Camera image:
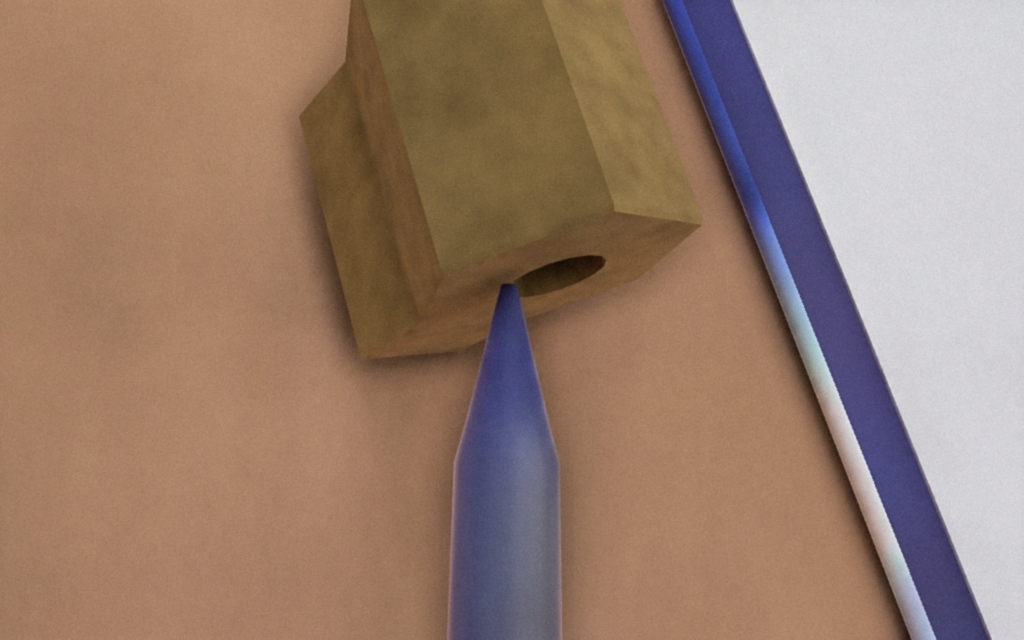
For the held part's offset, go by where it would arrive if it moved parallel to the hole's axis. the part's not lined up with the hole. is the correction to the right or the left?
to the right
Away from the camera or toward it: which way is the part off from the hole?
toward
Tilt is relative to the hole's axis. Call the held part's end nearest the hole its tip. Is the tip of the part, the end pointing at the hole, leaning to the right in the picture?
Yes
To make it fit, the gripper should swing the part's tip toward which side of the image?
Left
